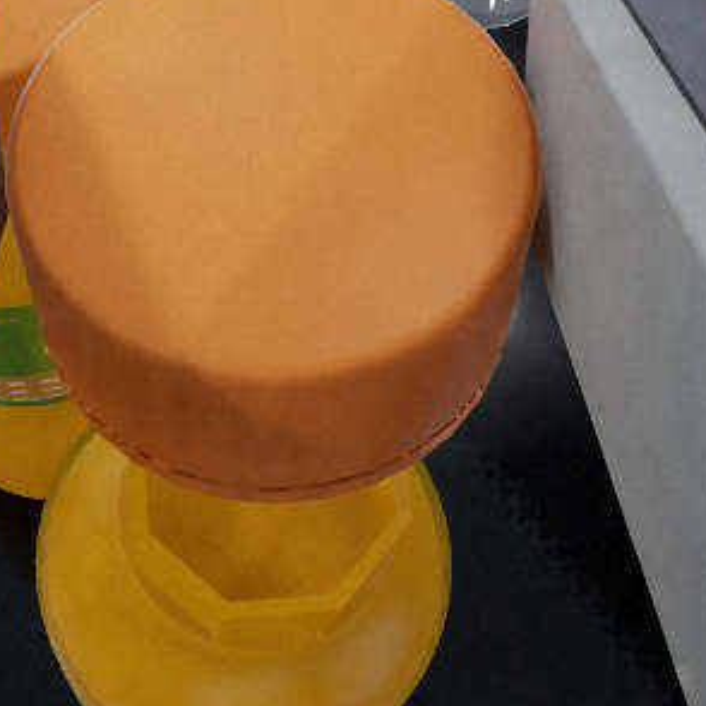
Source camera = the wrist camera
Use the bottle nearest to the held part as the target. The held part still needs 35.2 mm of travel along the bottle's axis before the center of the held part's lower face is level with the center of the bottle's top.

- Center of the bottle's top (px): [268, 473]
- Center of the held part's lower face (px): [274, 283]
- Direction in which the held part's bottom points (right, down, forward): [0.03, 0.53, 0.85]
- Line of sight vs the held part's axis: 29°
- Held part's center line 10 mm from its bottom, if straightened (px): [286, 225]
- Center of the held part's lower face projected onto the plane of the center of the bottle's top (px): [246, 422]
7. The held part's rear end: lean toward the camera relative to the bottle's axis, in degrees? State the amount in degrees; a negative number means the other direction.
-7
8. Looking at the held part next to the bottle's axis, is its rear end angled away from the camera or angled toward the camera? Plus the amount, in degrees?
Away, 7°
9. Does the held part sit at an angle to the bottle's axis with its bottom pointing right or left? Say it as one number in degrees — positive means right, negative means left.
6
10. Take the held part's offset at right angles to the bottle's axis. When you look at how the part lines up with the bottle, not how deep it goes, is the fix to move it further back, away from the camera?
No
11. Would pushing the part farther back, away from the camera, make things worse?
Yes
